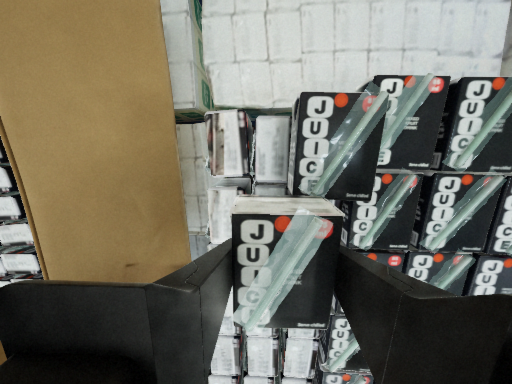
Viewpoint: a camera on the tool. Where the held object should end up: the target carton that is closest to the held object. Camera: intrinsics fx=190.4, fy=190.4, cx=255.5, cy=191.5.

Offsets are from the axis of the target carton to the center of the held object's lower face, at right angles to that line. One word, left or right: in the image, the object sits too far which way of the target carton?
right
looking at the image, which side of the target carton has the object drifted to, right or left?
right
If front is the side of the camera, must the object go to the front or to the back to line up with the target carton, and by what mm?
To the front, 2.9 mm.
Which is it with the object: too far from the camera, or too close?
Too far from the camera, 2.9 mm.
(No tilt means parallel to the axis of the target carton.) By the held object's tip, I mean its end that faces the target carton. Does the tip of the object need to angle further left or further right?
Further right
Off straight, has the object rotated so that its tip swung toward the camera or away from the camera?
Toward the camera
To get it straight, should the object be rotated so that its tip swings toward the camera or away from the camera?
Away from the camera
